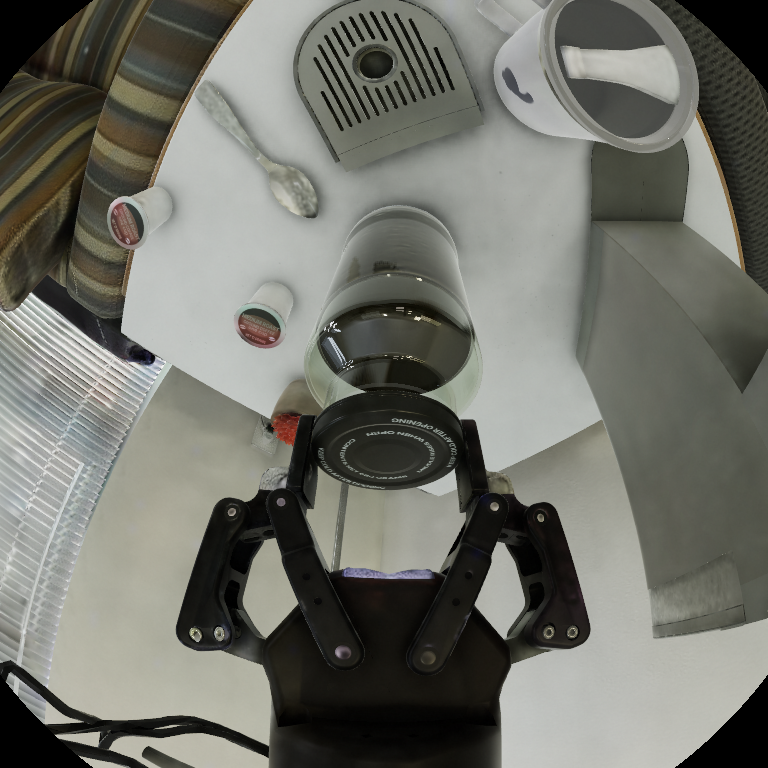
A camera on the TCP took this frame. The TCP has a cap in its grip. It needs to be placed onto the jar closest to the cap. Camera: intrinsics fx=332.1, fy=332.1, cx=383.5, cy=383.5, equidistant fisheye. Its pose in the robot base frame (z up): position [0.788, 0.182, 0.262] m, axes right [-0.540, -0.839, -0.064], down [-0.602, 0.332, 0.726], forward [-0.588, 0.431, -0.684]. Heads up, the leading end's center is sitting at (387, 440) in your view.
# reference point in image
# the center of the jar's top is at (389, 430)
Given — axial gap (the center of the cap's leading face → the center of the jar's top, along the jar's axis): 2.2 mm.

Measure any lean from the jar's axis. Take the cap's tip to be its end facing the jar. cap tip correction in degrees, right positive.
3
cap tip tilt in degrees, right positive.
-3
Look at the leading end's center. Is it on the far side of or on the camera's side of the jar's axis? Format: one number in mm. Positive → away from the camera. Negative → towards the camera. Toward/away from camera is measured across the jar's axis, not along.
4.9
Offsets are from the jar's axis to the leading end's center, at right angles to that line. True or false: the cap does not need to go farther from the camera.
True
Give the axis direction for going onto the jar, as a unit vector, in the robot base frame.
[0.00, 0.00, -1.00]
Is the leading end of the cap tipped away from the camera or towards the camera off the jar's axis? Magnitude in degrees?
0°
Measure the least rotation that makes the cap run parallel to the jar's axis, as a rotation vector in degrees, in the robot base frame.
[-3, 2, 0]
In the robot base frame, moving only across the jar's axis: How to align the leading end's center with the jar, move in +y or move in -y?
-y
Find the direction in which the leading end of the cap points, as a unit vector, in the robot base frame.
[0.04, 0.05, -1.00]
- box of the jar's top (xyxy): [320, 382, 457, 463]
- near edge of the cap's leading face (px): (390, 389)
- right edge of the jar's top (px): (457, 433)
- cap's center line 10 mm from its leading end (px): (387, 459)
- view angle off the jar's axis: 55°
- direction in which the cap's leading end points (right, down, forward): [0.01, -0.73, 0.68]
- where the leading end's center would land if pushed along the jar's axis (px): (387, 436)
